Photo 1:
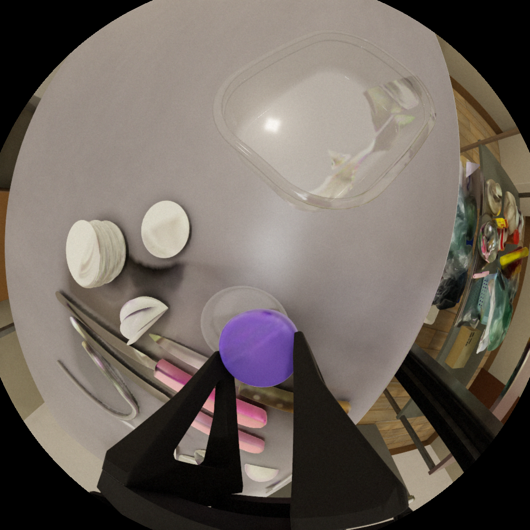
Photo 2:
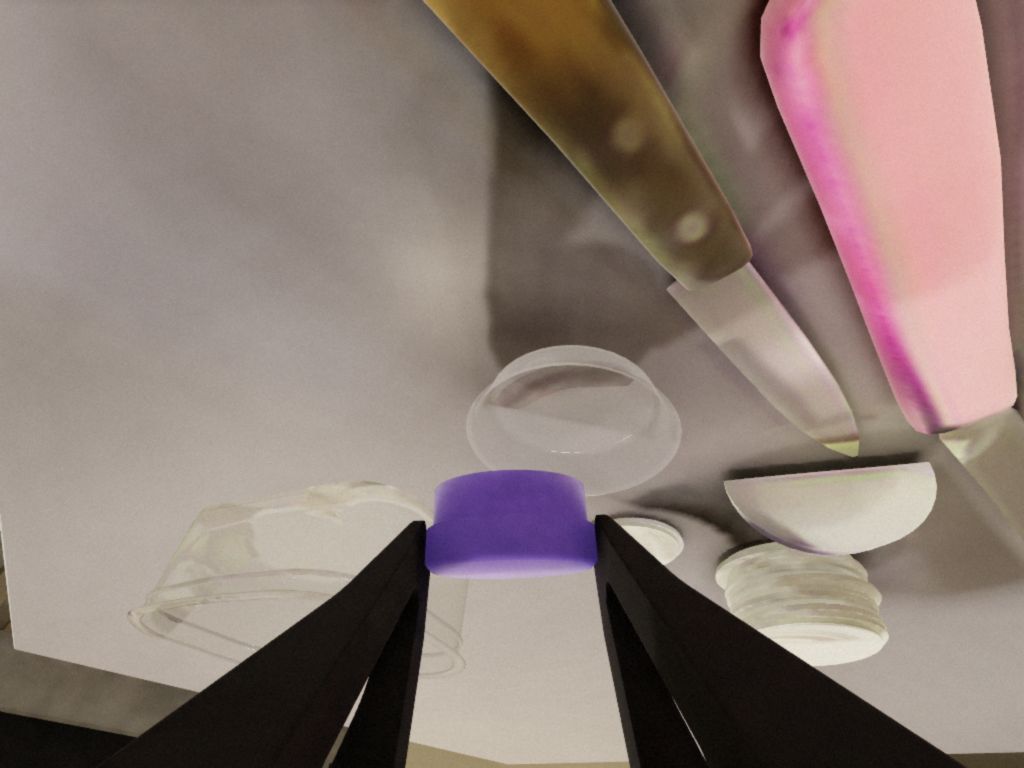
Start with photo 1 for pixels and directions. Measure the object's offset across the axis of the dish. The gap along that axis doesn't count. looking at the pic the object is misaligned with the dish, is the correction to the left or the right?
to the left
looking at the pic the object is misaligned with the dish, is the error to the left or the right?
to the right
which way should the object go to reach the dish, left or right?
left
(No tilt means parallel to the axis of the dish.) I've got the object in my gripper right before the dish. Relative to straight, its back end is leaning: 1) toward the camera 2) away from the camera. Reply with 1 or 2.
1
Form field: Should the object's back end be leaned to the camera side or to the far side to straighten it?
The back end should be leaned 11° to the far side.
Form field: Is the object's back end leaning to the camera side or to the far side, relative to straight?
The back end leans 11° to the camera side.
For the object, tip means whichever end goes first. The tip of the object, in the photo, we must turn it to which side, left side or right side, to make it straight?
left
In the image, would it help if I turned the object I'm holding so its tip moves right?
No
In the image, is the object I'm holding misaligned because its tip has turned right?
Yes
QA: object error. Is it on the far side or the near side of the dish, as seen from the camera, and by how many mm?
Near side, 5.8 mm
